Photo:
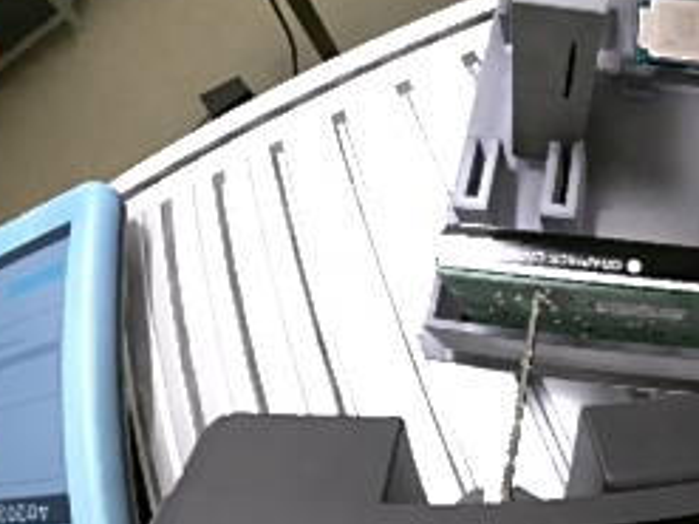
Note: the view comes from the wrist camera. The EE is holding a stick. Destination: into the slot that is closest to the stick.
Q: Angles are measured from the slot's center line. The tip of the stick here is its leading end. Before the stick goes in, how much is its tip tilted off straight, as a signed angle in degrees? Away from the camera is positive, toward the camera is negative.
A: +5°
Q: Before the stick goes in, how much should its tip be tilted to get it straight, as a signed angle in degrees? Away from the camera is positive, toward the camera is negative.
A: -5°
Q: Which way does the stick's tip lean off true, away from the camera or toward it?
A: Away
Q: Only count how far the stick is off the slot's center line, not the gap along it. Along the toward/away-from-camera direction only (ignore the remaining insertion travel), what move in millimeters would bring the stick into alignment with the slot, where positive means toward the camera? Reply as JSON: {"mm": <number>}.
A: {"mm": 7.9}
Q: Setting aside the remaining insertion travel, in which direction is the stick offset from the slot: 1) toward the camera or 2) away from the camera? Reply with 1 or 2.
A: 2
